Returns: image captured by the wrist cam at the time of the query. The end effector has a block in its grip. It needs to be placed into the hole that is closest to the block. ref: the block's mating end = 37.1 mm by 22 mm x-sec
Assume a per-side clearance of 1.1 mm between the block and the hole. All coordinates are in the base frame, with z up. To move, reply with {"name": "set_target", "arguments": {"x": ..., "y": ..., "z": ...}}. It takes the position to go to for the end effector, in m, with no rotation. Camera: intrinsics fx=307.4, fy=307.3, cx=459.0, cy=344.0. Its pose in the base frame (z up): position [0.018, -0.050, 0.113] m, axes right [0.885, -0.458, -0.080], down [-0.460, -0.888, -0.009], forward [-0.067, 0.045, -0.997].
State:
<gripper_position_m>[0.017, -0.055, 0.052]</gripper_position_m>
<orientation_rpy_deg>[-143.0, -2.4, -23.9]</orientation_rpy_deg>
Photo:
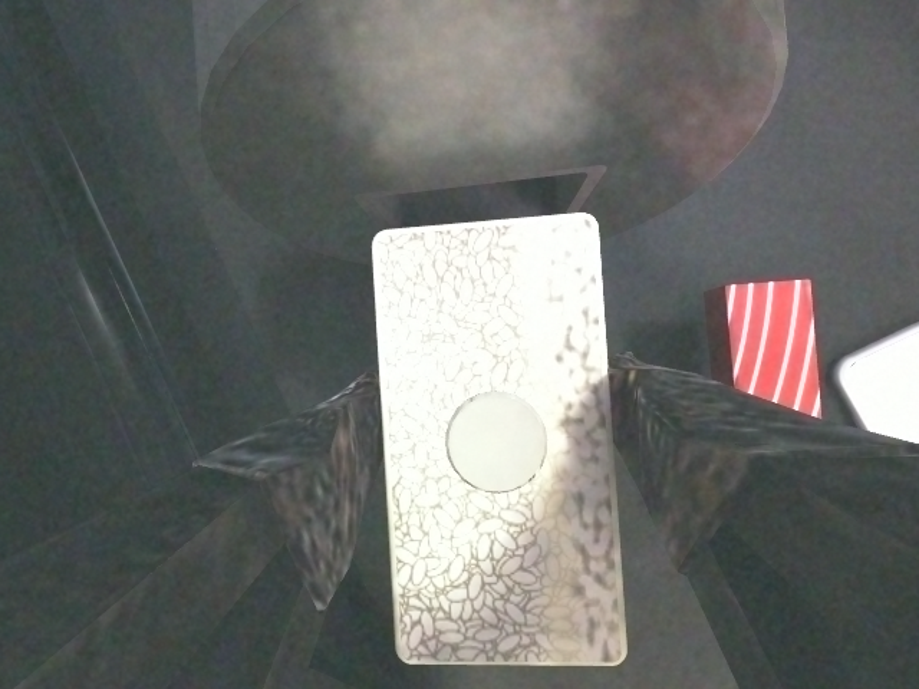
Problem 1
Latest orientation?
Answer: [-143.0, -2.4, -23.9]
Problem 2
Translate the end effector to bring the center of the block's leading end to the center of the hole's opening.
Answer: {"name": "set_target", "arguments": {"x": 0.020, "y": -0.047, "z": 0.046}}
